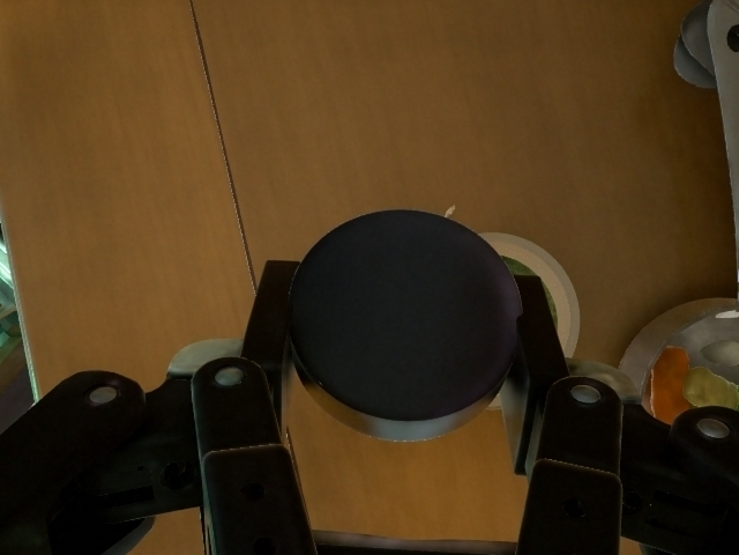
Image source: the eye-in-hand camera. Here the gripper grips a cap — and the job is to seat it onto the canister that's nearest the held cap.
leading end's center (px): (401, 334)
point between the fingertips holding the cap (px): (400, 305)
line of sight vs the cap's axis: 25°
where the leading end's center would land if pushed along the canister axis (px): (407, 336)
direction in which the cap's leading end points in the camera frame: [-0.03, 0.48, 0.87]

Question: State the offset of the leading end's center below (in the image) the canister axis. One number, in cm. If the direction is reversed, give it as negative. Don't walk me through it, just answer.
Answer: +0.4

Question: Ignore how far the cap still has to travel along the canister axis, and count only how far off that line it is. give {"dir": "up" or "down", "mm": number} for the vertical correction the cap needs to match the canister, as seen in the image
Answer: {"dir": "up", "mm": 4}
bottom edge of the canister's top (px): (492, 406)

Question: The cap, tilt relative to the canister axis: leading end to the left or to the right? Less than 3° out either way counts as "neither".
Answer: left

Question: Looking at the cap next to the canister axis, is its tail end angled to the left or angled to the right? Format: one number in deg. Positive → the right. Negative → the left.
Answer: +7
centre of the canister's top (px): (491, 318)
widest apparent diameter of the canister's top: 176 px
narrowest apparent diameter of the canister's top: 170 px

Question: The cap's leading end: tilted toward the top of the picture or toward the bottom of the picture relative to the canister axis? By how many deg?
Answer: down, 24°

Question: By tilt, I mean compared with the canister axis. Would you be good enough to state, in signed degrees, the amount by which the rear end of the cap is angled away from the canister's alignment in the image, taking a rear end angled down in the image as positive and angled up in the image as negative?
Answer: -24°
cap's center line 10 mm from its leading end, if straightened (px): (397, 332)

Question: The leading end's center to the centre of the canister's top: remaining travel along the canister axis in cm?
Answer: Unclear from nearly end-on: about 1.2 to 3.2 cm. A look from the side would settle it.
